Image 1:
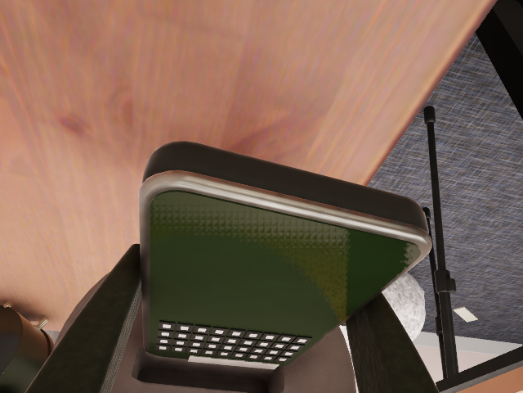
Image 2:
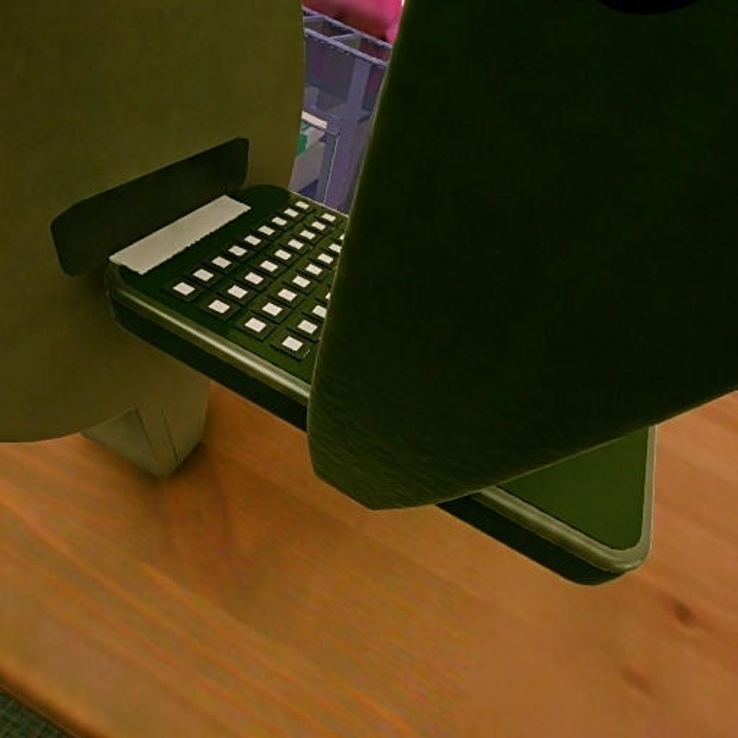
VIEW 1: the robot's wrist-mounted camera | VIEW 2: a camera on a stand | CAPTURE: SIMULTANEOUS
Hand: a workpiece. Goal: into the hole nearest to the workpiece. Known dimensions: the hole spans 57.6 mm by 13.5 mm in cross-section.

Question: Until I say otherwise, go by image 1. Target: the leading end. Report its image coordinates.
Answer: [220, 349]
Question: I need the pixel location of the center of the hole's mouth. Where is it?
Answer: [211, 369]
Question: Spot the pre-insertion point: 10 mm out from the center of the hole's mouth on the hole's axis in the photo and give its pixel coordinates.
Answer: [214, 362]
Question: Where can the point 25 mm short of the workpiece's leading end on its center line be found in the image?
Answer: [230, 327]
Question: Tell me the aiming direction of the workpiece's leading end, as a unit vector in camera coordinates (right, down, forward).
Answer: [-0.22, 0.59, 0.78]
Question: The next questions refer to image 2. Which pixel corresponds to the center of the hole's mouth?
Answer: [173, 195]
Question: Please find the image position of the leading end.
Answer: [188, 234]
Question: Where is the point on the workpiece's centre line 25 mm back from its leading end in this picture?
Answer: [287, 282]
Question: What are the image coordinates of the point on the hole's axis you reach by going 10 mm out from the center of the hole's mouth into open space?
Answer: [213, 215]
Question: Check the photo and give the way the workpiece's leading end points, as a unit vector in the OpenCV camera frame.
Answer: [-0.89, -0.44, 0.09]
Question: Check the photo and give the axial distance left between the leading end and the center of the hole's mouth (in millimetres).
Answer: 5.2 mm
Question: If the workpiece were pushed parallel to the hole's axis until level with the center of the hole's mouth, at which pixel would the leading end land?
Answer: [167, 225]
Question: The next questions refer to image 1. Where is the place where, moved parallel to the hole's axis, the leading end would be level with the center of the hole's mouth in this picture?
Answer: [218, 354]
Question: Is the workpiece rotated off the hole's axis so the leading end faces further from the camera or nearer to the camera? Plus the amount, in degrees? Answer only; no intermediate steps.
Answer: Further, 1°
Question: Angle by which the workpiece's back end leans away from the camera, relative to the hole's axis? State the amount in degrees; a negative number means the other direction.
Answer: -1
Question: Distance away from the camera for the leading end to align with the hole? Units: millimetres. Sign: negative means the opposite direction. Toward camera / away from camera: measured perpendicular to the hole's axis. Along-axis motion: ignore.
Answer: -6.5
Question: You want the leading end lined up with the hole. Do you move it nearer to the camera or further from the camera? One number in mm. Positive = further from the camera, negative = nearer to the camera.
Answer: -6.5
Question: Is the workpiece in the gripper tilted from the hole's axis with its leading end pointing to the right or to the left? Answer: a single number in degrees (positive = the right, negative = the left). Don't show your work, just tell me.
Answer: -1
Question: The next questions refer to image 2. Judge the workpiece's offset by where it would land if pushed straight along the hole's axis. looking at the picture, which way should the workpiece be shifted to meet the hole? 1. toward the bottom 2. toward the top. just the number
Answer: 2
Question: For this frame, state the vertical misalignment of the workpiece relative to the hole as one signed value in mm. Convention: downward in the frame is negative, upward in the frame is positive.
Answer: -6.2 mm
